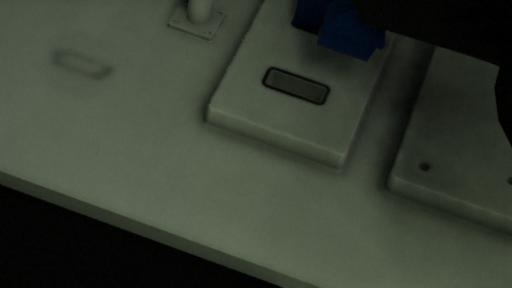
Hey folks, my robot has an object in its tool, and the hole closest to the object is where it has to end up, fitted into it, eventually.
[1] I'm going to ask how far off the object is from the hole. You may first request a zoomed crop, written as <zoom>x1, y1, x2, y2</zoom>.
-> <zoom>210, 0, 420, 210</zoom>
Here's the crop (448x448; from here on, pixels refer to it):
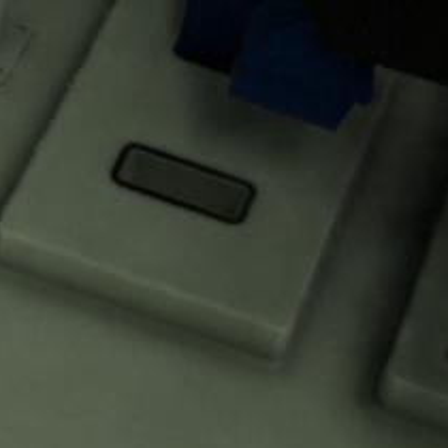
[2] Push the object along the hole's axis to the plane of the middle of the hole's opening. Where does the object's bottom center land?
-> (251, 211)
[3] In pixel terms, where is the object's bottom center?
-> (283, 97)
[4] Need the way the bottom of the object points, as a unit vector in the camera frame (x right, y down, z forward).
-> [-0.33, 0.53, 0.78]
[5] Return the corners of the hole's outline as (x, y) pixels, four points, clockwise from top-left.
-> (134, 149), (246, 188), (233, 217), (120, 177)
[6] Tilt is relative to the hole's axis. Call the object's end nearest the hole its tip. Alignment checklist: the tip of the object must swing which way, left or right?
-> right
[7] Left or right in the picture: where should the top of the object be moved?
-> Left
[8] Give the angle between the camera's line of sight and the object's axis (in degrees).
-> 44°
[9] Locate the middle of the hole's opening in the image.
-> (183, 183)
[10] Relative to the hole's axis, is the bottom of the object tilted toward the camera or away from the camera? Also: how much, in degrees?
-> Away, 8°
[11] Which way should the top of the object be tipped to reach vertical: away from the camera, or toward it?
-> away
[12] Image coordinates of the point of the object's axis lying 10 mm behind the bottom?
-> (308, 59)
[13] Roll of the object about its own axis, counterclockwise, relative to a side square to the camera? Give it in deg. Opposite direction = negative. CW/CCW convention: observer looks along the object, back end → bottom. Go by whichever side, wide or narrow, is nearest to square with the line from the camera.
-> 19
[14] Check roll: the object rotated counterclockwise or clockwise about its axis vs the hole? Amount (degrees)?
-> Counterclockwise, 12°
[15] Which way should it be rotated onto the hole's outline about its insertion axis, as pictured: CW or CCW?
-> CW
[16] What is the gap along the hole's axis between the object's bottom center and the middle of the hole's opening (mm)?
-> 24.8 mm
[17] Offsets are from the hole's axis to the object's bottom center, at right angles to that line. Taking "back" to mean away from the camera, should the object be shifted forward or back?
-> back
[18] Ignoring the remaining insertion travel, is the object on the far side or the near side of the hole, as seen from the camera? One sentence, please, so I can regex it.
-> It is on the near side.
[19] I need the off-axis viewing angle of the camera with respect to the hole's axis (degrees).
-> 48°
